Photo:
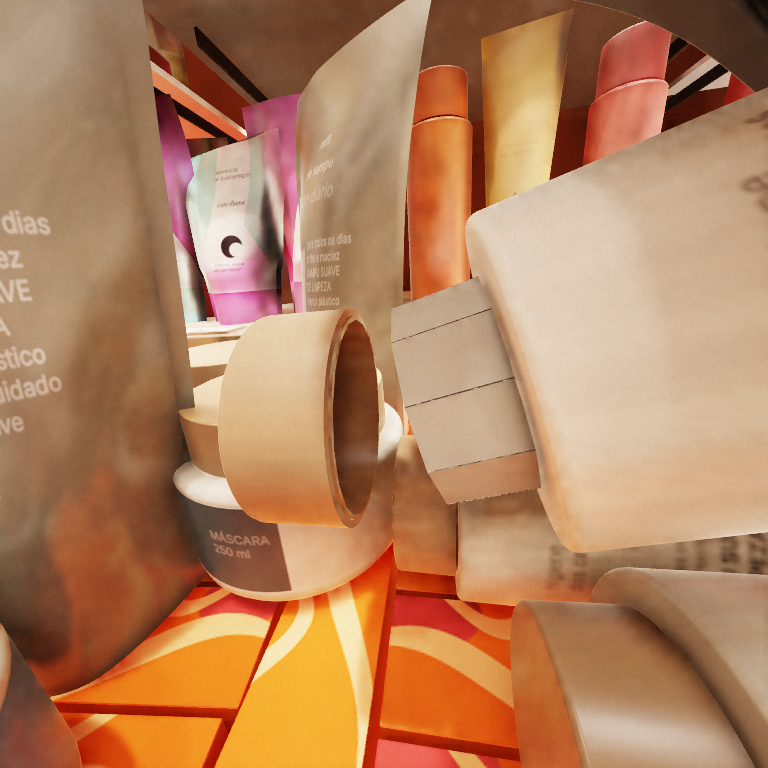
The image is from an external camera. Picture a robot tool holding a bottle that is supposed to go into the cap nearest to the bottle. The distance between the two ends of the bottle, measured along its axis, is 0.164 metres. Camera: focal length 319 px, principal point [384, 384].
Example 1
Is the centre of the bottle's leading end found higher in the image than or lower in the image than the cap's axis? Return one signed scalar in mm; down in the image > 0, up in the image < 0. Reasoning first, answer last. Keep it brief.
Leading end at [427, 401], cap at [362, 414]
Gap along the axis ≈ 14.4 mm
Pushed straight in, it lands at [357, 402]
Its miss has a component of 12.0 px up in the image
Scale that way ≈ 4.69 px/mm
Offset = 12.0 / 4.69 = 2.6 mm
Answer: -2.6
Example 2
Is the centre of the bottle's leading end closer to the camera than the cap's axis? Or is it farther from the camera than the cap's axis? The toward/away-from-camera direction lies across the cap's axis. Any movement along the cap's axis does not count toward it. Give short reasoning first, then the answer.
Leading end at [427, 401], cap at [362, 414]
Gap along the axis ≈ 14.4 mm
Pushed straight in, it lands at [357, 402]
Its miss has a component of 4.5 px closer to the camera
Scale that way ≈ 1.09 px/mm
Offset = 4.5 / 1.09 = 4.1 mm
Answer: Closer
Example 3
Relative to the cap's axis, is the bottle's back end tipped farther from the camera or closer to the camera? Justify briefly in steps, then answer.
If it were straight, the bottle would be seen about 89° from end-on
It's seen about 80° from end-on
Its back end leans 89 - 80 = 9° closer to the camera, so its leading end points farther from the camera
Answer: Closer
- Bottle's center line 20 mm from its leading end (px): [532, 373]
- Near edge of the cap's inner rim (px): [332, 417]
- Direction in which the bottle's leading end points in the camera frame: [-0.92, 0.27, 0.29]
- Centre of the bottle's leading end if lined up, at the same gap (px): [428, 413]
